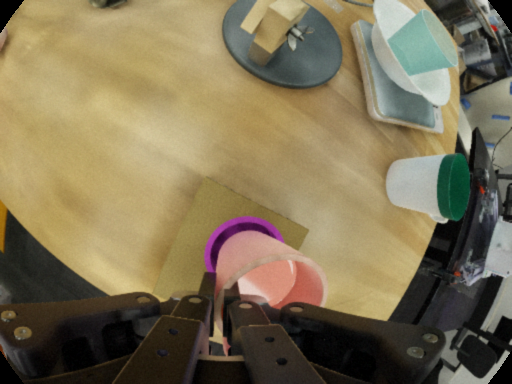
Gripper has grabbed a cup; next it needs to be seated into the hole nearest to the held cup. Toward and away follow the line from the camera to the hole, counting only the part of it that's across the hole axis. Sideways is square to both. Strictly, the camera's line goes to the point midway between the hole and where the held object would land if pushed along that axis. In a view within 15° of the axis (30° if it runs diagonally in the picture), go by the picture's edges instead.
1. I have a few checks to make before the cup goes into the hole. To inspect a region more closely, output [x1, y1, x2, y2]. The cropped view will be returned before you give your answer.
[170, 180, 330, 340]
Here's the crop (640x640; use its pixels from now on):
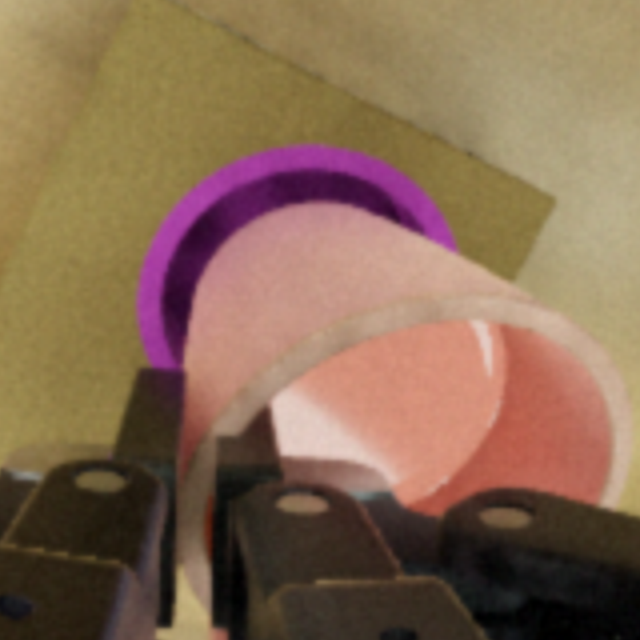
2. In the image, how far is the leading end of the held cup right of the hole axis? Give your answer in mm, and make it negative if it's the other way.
0.6
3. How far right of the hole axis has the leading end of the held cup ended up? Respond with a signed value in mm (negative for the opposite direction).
0.6
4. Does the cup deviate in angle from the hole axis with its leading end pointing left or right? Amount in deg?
2° left
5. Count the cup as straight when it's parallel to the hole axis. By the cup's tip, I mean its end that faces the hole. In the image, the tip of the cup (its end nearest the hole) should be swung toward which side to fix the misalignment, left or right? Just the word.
right
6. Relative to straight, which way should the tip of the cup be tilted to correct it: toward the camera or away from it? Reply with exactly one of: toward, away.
away
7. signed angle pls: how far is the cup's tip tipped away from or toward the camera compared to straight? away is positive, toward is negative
-3°
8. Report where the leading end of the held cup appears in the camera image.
(310, 312)
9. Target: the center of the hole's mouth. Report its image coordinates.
(304, 307)
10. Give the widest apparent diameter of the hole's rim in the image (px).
283
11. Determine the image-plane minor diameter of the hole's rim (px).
256
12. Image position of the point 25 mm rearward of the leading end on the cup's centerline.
(342, 370)
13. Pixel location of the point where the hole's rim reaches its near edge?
(247, 182)
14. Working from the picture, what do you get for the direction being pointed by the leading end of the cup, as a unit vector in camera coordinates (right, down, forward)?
[-0.26, -0.11, 0.96]
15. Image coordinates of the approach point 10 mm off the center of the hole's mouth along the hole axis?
(313, 326)
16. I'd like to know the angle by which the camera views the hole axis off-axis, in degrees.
24
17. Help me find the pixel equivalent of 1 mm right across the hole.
4.9
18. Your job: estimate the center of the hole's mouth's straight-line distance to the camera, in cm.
17.0 cm
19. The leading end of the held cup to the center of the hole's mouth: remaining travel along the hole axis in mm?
3.7 mm
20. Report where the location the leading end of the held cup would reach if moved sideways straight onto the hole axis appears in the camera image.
(308, 314)
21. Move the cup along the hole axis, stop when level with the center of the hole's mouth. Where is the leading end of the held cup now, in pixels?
(307, 305)
